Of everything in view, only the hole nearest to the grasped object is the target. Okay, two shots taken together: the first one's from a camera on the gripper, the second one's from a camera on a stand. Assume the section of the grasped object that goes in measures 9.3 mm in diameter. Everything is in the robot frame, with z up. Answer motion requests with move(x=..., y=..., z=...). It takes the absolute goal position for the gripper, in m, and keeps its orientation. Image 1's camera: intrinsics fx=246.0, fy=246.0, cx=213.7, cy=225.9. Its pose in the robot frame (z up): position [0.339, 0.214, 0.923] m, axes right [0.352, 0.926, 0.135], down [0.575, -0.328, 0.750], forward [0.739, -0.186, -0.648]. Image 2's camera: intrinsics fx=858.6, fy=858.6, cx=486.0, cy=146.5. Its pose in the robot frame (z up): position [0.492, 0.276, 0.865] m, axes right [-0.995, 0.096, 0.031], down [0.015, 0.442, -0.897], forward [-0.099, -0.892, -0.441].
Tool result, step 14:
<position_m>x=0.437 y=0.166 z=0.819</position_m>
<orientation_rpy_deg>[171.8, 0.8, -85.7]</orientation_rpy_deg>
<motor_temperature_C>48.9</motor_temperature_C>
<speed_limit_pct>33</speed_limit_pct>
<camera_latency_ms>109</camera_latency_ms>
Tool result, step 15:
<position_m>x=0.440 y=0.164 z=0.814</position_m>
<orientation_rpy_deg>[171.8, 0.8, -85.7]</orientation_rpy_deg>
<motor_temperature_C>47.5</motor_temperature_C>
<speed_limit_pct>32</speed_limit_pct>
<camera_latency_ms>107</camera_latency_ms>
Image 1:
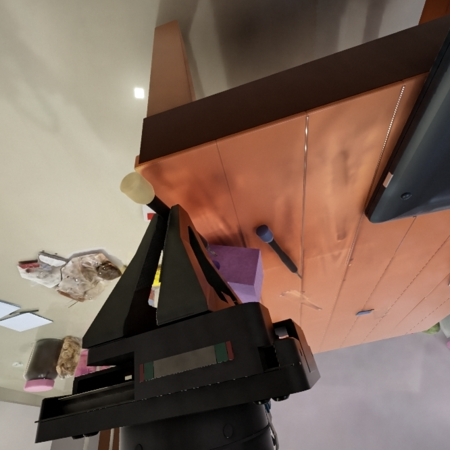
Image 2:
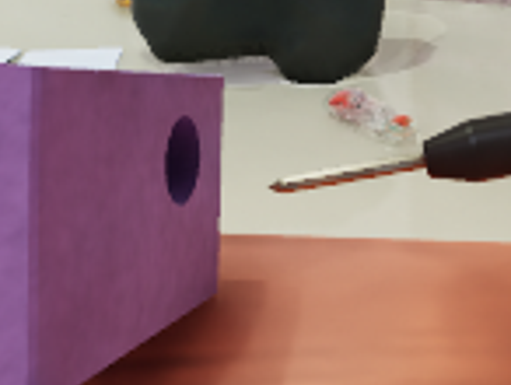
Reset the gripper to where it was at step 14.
move(x=0.437, y=0.166, z=0.819)
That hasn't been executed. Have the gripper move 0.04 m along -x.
move(x=0.400, y=0.164, z=0.814)
